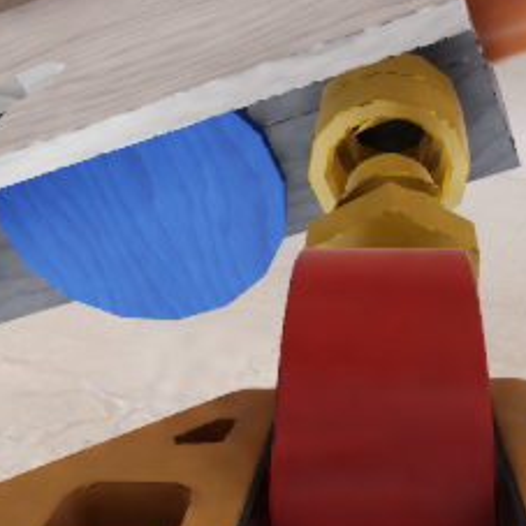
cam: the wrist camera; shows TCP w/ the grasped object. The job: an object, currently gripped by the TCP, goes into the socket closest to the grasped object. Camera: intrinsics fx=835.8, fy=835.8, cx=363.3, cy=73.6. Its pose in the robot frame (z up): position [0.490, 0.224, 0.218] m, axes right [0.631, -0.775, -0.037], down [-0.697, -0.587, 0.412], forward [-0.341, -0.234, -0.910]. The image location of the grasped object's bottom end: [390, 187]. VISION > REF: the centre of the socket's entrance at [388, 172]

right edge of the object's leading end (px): [432, 187]
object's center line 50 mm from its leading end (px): [393, 409]
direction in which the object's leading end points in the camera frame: [0.02, -0.39, 0.92]
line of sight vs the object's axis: 31°
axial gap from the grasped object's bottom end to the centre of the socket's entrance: 9.6 mm
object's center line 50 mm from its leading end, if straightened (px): [386, 416]
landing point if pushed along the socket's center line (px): [390, 158]
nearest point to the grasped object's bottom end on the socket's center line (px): [387, 201]
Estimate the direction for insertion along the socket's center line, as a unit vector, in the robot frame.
[0.00, 0.00, -1.00]
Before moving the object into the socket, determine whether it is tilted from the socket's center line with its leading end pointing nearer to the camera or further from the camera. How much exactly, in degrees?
further, 1°
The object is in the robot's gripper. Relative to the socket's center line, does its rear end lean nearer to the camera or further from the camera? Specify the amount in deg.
nearer, 1°
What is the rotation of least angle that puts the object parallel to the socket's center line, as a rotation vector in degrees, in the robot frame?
[0, -2, 0]
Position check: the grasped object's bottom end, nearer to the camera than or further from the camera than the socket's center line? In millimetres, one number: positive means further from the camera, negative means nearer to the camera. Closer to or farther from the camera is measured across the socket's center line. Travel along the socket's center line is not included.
-2.8
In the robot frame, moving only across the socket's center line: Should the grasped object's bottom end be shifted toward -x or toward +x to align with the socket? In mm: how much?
-x, 2.4 mm
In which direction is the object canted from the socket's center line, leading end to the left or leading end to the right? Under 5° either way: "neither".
neither
